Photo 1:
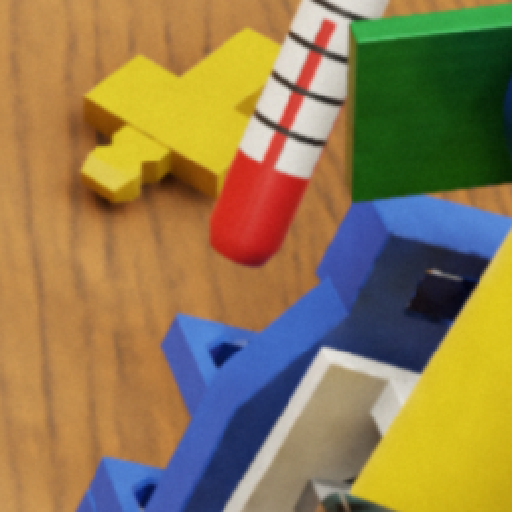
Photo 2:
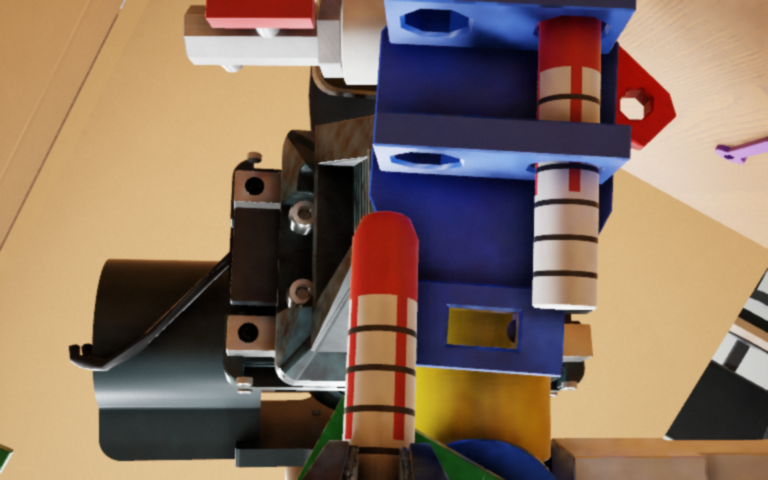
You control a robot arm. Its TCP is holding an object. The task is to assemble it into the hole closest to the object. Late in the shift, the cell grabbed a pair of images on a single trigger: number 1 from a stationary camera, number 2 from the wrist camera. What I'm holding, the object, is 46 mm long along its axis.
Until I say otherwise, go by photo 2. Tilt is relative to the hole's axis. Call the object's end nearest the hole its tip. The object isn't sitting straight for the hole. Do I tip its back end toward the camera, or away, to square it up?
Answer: Away
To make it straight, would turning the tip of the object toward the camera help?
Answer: Yes
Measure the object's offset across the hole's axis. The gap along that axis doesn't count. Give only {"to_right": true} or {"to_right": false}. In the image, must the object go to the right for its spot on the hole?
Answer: {"to_right": true}
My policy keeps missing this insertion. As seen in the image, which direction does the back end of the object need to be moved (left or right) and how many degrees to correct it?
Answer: Left, 1.5 degrees
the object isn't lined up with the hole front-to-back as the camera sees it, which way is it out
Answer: forward, toward the camera
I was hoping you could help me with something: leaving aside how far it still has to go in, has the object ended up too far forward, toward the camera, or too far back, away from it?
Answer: forward
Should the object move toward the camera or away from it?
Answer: away
